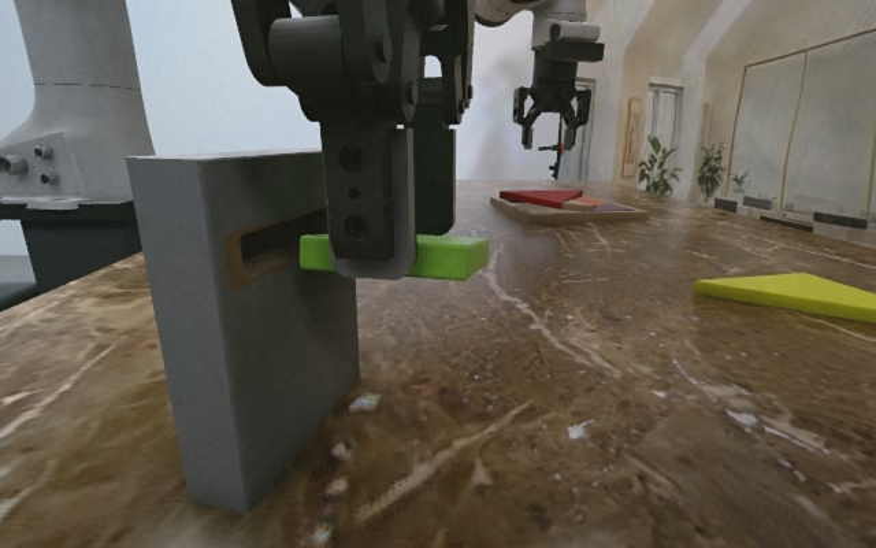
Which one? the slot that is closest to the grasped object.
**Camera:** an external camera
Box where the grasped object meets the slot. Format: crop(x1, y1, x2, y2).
crop(180, 30, 600, 450)
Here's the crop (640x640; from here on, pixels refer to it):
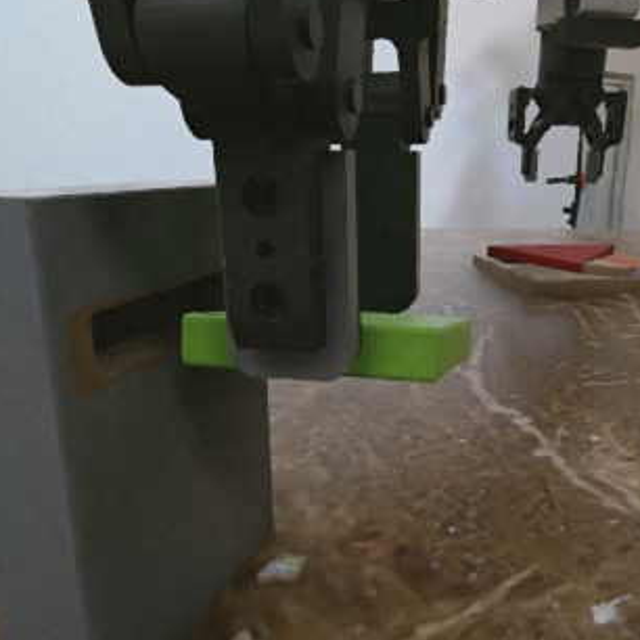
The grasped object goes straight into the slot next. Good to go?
Not yet. Roll the grasped object 10 degrees anticlockwise, as seen from its tail end. Move the grasped object 2.3 mm toward the top of the picture and 13.7 mm toward the viewer. Then slide it straight in.
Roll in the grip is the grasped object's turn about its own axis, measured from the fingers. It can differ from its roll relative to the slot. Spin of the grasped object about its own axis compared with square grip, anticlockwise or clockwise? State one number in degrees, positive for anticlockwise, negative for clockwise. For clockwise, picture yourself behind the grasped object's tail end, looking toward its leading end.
-10
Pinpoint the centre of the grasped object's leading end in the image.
(237, 332)
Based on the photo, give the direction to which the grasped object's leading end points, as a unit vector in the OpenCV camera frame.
[-0.97, -0.07, 0.22]
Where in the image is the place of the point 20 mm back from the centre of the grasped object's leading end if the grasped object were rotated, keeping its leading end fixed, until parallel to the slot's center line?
(324, 338)
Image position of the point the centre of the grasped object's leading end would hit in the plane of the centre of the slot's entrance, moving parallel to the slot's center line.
(206, 329)
